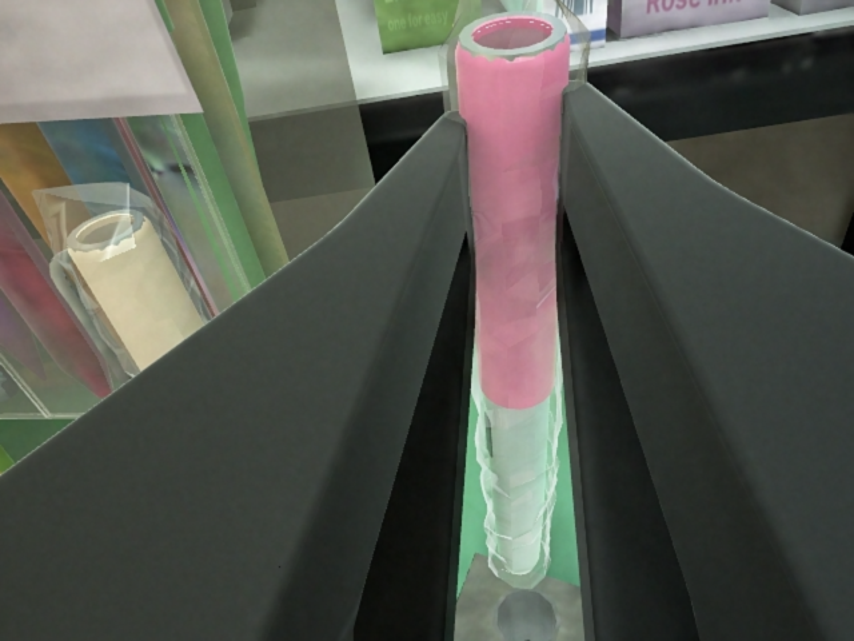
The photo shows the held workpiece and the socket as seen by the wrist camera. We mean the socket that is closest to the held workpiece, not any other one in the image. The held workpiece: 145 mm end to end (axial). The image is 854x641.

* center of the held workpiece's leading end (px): (519, 559)
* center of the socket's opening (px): (526, 618)
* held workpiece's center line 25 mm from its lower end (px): (518, 518)
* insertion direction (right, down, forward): [0.14, 0.76, 0.63]
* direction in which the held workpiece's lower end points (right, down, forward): [0.12, 0.68, 0.72]
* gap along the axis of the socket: 31.9 mm
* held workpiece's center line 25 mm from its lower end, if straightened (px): (514, 507)
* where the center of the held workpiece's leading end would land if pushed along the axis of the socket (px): (524, 612)

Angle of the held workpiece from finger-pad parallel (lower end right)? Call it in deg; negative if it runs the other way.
0

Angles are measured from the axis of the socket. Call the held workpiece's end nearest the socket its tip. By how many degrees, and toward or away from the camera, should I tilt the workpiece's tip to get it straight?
7 degrees, toward the camera.

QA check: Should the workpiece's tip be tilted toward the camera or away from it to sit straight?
The tip should be tilted 7° toward the camera.

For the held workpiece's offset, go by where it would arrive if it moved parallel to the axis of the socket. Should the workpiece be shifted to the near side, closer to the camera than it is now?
Yes

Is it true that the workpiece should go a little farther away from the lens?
No

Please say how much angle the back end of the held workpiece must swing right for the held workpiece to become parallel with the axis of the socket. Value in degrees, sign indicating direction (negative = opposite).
-2

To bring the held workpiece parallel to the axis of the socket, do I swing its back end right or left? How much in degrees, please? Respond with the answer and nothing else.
2 degrees left
